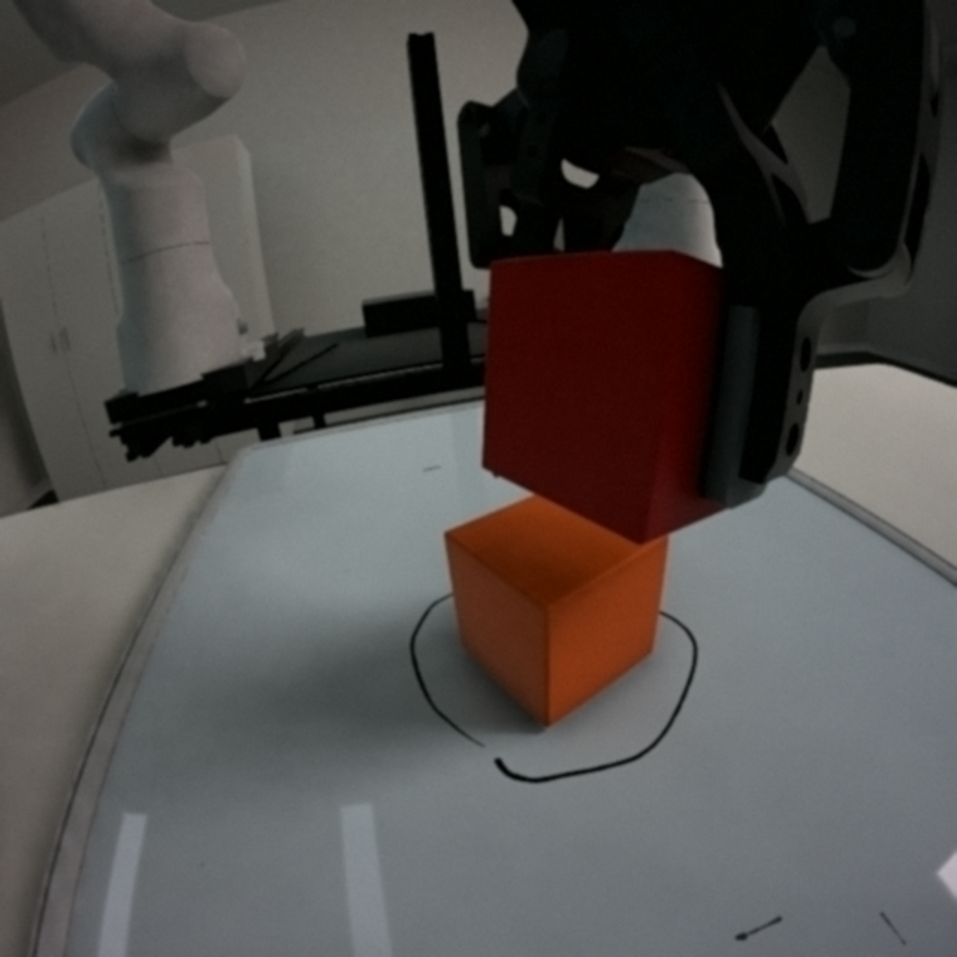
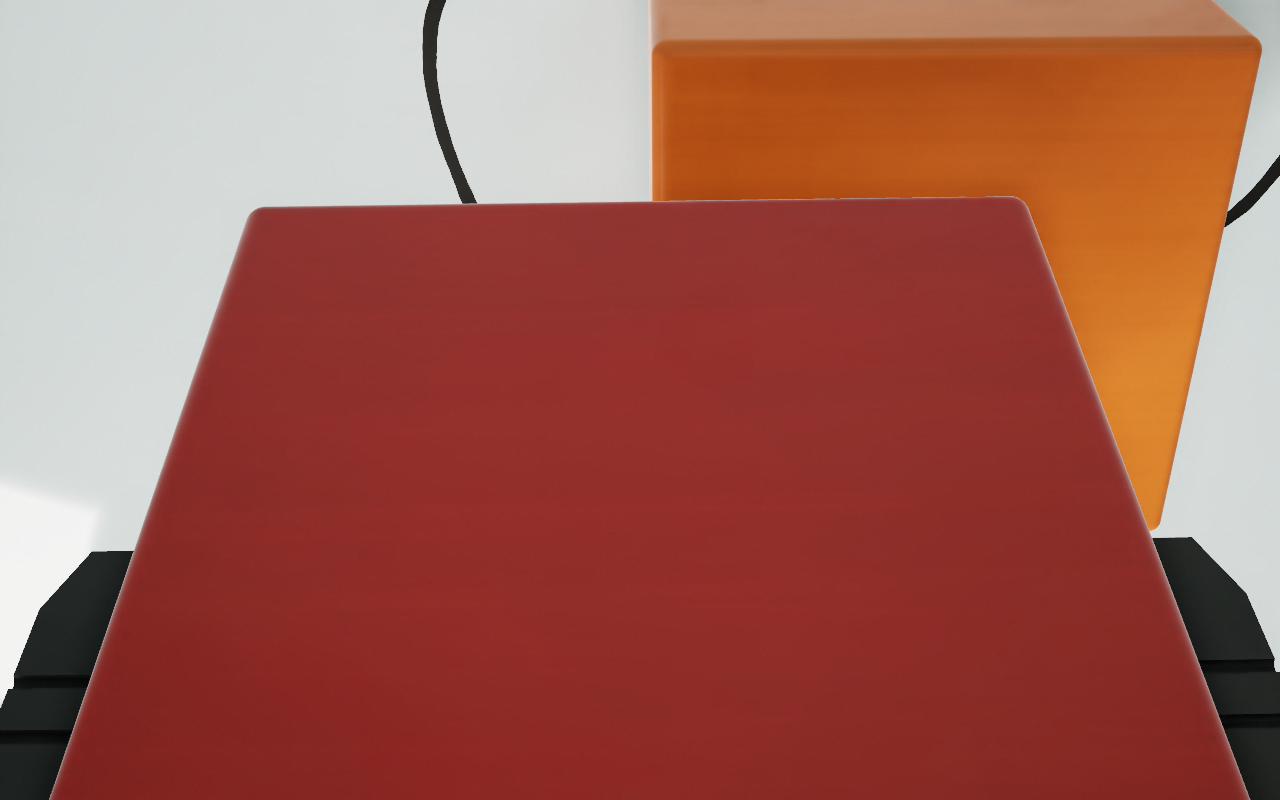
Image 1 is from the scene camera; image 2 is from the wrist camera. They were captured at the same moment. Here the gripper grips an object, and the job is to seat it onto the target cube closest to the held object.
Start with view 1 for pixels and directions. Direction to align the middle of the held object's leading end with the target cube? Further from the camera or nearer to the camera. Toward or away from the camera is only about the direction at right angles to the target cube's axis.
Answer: further

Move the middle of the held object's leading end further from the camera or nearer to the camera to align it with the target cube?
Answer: further

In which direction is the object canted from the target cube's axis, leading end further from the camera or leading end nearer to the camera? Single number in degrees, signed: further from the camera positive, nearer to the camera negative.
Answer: -8

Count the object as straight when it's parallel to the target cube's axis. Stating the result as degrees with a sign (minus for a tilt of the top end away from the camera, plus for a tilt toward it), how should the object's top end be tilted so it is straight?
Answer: +8°

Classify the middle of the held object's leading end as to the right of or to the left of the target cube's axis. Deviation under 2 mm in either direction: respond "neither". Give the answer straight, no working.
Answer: right

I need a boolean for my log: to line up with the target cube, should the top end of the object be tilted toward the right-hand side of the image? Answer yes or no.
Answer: no

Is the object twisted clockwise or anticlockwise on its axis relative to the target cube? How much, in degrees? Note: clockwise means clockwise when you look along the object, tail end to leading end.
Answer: 0°

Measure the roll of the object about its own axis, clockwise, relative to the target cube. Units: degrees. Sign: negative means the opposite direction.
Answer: 0
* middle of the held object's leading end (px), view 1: [623, 483]
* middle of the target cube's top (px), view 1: [554, 532]
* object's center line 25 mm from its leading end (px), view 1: [635, 379]
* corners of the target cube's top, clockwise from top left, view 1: [441, 530], [560, 480], [671, 532], [546, 609]
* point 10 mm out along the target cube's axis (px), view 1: [553, 502]
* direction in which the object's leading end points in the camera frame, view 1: [-0.04, 0.95, 0.32]
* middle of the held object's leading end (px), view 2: [640, 474]
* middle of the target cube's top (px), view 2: [931, 316]
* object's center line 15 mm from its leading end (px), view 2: [643, 629]
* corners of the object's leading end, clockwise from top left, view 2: [246, 198], [1028, 187], [934, 679], [352, 688]
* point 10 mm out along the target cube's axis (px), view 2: [951, 372]
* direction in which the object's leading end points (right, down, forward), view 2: [-0.01, -0.65, 0.76]
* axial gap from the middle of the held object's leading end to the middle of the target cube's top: 25 mm
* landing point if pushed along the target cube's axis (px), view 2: [641, 319]
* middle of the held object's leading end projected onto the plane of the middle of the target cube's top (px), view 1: [619, 568]
